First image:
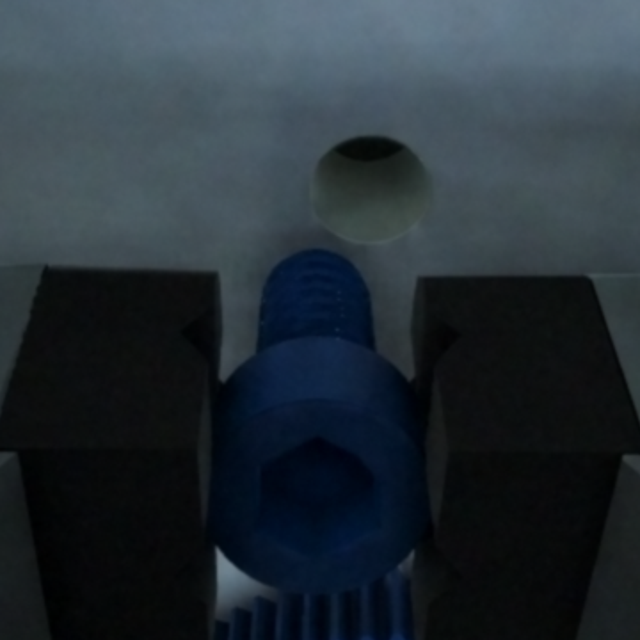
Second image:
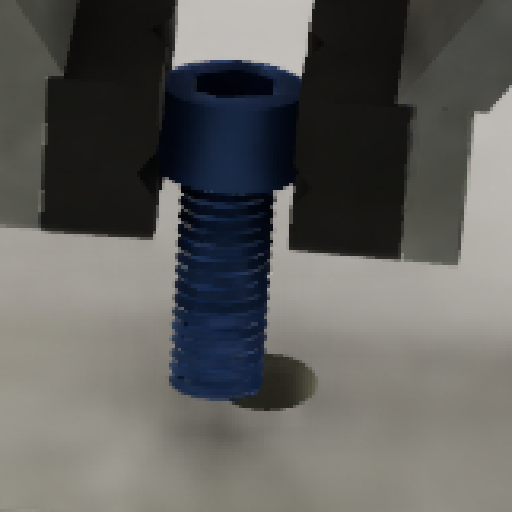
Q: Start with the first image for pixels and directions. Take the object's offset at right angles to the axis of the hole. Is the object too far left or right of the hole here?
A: left
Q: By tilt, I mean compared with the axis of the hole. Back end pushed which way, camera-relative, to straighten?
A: Away from the camera.
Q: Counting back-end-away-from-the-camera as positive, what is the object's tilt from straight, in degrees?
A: -11 degrees
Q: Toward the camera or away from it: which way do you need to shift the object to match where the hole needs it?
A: Toward
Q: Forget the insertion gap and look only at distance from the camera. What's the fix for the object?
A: Move it toward the camera.
